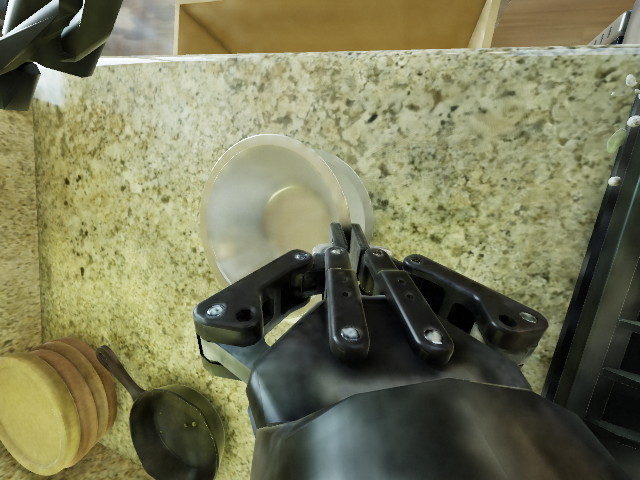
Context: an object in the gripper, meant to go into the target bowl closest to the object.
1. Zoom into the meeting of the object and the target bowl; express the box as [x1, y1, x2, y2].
[170, 120, 430, 380]
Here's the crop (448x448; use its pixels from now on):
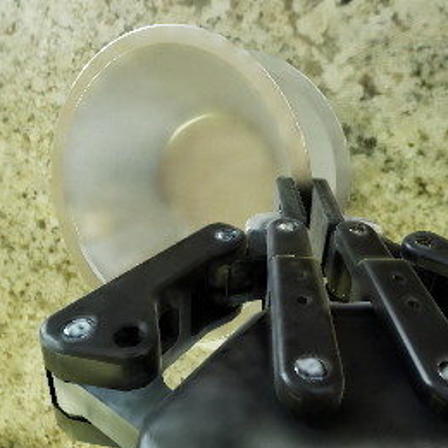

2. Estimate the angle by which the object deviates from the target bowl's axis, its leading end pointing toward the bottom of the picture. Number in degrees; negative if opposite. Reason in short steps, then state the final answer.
Leading end at (217,181)
30 mm back along its center line: (185,187)
If it were straight, that would be at (193,185)
The difference has a component of 0.1 px toward the bottom of the picture
At about 2.09 px/mm, that's 0.1 / 2.09 = 0.0 mm
Its tail end leans asin(0.0 / 30) = 0° that way
Answer: 0

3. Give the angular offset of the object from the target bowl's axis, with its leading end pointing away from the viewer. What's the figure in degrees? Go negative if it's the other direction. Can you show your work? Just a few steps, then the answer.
If it were straight, the object would be seen about 23° from end-on
It's seen about 32° from end-on
Its tail end leans 32 - 23 = 9° away from the viewer, so its leading end points toward the viewer
Answer: -9

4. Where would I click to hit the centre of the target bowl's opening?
(221,178)

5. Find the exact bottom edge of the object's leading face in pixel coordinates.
(228,249)

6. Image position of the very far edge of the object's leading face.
(163,189)

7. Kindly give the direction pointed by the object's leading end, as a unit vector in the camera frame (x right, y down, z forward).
[0.44, -0.13, 0.89]

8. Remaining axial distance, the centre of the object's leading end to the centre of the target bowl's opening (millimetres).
Hard to tell from this far: roughly 0 to 13 mm. A closer look would help.

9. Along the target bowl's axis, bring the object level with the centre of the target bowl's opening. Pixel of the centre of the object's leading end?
(222,181)

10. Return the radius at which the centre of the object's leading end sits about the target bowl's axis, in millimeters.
1.6
